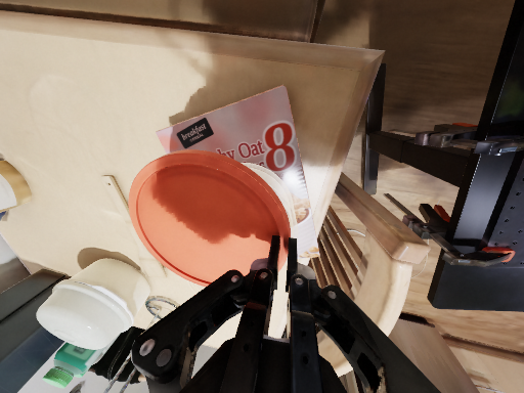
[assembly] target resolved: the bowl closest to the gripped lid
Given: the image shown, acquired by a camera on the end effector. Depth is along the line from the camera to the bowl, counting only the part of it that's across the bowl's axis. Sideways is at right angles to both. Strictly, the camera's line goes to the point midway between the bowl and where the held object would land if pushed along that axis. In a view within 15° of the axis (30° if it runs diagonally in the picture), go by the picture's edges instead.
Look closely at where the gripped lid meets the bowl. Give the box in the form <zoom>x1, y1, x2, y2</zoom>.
<zoom>60, 90, 310, 340</zoom>
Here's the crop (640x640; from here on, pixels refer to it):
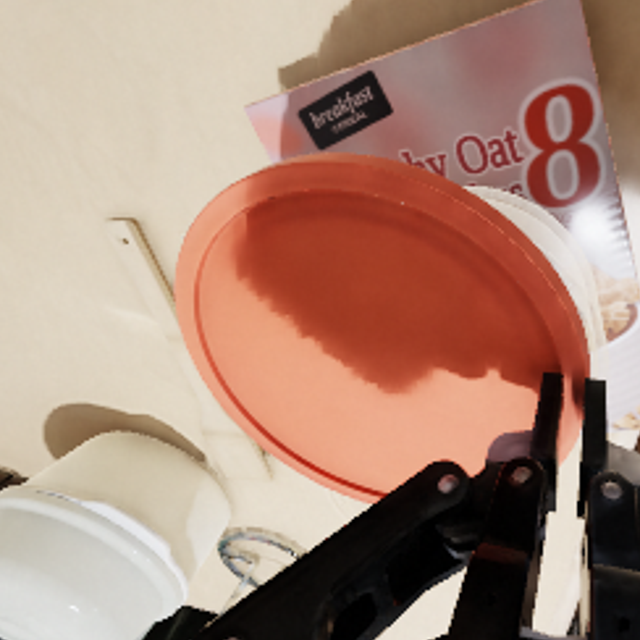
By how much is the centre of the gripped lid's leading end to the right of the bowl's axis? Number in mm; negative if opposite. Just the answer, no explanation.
-24.8
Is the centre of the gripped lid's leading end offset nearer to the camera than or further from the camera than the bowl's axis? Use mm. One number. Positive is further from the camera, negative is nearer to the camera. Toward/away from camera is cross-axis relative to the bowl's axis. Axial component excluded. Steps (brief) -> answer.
Leading end at (383,360), bowl at (446,368)
Gap along the axis ≈ 28.2 mm
Pushed straight on, it lands at (410,321)
Its miss has a component of 24.4 px nearer to the camera
Scale that way ≈ 1.68 px/mm
Offset = 24.4 / 1.68 = 14.5 mm
Final answer: -14.5
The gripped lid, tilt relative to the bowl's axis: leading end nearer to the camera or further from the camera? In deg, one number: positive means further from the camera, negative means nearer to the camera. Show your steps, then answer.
Leading end at (383,360)
10 mm back along its center line: (371,377)
If it were straight, that would be at (371,377)
The difference has a component of 0.3 px further from the camera
At about 1.92 px/mm, that's 0.3 / 1.92 = 0.2 mm
Its back end leans asin(0.2 / 10) = 1° that way, so its leading end points nearer to the camera
Final answer: -1
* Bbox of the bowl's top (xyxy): [295, 217, 607, 478]
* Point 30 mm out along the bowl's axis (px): (424,415)
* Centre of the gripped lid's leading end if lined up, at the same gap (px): (425,412)
